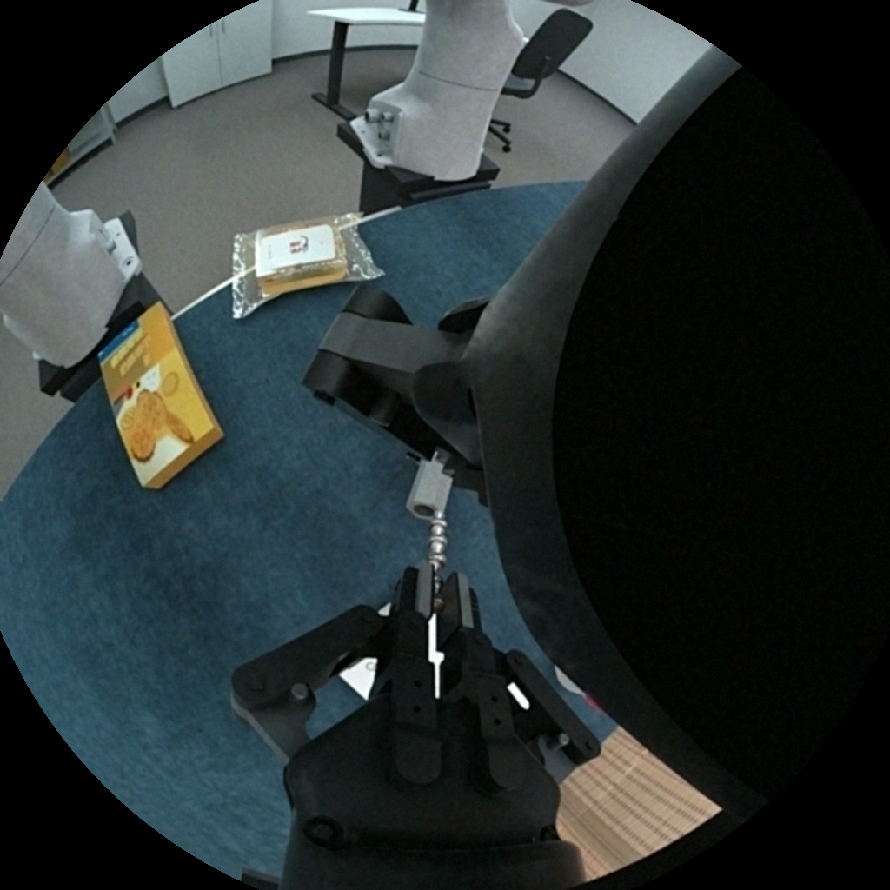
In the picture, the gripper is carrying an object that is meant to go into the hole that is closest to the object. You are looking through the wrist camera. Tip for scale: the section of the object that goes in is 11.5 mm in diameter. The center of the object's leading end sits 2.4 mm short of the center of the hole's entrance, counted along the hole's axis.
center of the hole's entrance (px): [424, 510]
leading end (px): [438, 513]
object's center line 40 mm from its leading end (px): [436, 554]
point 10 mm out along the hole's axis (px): [420, 523]
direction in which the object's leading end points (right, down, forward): [0.02, -0.39, 0.92]
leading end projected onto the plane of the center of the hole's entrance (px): [439, 510]
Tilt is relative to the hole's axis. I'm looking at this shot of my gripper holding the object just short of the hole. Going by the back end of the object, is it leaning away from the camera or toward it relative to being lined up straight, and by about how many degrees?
Toward the camera, 27°
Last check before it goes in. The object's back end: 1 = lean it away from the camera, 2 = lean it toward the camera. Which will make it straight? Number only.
1
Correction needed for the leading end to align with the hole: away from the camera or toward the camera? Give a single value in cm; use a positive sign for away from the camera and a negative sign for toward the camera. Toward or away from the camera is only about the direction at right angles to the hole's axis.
0.62
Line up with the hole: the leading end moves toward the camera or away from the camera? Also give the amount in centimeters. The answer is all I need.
away, 0.62 cm
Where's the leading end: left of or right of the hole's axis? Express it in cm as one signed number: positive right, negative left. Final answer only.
0.99
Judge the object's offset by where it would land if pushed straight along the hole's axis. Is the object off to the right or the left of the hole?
It's off to the right.
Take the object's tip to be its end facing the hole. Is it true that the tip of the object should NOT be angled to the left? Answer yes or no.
yes
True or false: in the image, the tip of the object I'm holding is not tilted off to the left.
False
